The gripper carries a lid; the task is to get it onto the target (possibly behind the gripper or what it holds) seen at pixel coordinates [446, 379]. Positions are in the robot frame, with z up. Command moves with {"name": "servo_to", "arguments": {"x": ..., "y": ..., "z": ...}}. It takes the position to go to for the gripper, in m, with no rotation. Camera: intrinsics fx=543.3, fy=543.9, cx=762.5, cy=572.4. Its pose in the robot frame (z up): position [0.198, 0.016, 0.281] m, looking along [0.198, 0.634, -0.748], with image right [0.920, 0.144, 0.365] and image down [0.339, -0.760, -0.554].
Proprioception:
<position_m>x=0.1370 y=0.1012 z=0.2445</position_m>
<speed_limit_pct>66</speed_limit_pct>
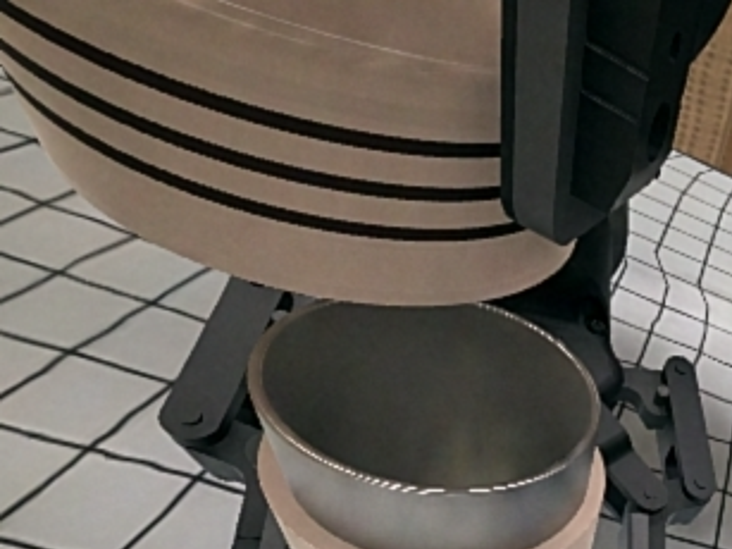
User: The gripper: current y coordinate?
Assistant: 0.1012
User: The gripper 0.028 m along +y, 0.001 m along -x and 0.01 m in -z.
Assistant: {"name": "servo_to", "arguments": {"x": 0.1360, "y": 0.1292, "z": 0.2345}}
